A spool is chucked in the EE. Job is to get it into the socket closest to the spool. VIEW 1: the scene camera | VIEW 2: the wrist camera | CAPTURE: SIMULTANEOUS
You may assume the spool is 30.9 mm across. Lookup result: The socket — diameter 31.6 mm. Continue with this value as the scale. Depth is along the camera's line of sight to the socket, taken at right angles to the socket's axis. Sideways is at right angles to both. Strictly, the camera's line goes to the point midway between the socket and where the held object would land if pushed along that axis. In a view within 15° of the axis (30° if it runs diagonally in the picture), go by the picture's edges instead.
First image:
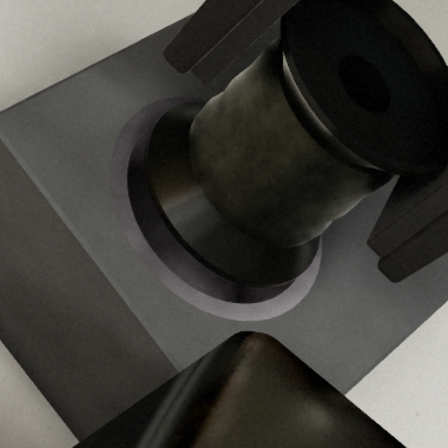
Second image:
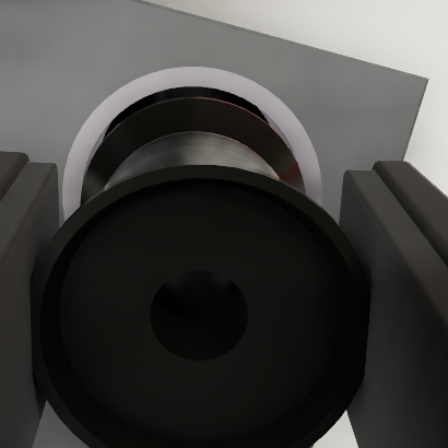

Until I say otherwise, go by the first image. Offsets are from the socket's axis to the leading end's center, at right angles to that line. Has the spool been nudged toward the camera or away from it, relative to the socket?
Away from it

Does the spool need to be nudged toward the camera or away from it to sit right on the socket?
Toward it

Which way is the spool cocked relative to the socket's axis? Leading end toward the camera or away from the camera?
Toward

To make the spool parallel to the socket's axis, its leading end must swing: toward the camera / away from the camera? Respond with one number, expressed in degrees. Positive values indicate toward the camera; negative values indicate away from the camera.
-5

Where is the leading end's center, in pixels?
(233, 195)

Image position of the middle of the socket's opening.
(221, 206)

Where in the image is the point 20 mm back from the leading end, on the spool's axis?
(315, 125)

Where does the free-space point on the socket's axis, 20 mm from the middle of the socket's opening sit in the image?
(296, 144)

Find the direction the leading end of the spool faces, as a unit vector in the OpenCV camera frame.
[-0.64, 0.43, 0.64]

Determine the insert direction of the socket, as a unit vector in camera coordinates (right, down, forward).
[-0.61, 0.38, 0.70]

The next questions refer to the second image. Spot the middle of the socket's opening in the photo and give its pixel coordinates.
(192, 196)

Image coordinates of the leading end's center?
(193, 207)

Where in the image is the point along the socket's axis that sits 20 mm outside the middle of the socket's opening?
(196, 237)

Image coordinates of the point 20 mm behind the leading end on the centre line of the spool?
(196, 267)

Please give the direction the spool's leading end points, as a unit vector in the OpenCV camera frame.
[0.00, -0.21, 0.98]

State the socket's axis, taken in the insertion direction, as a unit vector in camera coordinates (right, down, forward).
[0.00, -0.12, 0.99]

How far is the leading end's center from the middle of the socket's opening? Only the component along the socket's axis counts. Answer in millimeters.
3 mm

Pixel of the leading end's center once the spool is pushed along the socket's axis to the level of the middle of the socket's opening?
(192, 202)

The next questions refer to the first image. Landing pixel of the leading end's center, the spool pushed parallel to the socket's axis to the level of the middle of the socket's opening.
(223, 203)

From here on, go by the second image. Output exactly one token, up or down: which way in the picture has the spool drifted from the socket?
down

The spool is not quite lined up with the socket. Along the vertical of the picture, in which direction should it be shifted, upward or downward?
Upward

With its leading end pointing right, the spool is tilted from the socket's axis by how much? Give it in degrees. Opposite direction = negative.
0
